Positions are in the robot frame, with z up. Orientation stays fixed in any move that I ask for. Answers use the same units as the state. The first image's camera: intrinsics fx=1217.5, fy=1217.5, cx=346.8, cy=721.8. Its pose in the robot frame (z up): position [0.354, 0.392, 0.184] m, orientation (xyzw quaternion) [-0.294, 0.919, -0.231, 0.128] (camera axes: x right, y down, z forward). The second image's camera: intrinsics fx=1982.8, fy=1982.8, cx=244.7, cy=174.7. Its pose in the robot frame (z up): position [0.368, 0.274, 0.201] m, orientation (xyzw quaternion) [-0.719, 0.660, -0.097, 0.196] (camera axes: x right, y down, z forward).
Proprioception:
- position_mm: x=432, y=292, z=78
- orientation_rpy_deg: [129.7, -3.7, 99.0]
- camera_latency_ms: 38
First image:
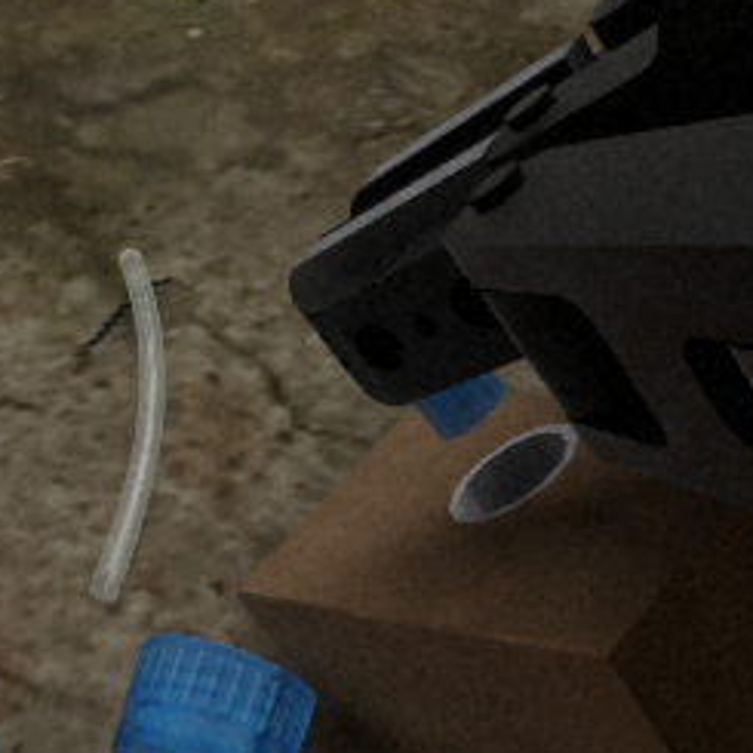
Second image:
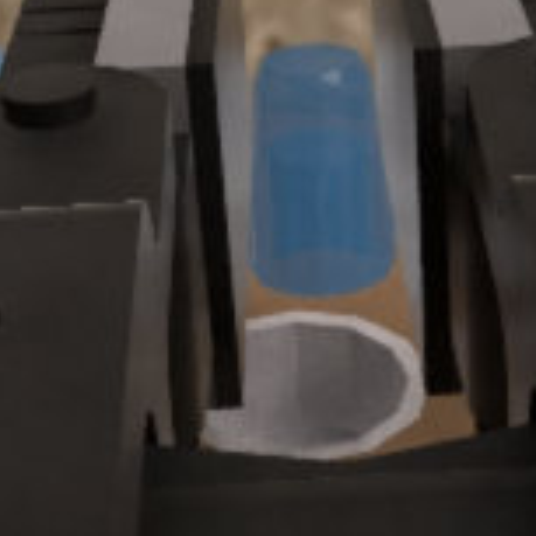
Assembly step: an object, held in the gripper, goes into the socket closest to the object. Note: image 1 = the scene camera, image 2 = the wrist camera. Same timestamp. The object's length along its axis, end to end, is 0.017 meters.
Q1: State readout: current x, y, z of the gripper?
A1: x=432, y=292, z=78
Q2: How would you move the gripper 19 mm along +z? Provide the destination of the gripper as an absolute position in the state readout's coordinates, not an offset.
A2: x=432, y=292, z=97
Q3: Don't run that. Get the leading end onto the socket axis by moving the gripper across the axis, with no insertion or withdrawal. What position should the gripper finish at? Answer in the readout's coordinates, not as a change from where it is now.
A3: x=430, y=294, z=79
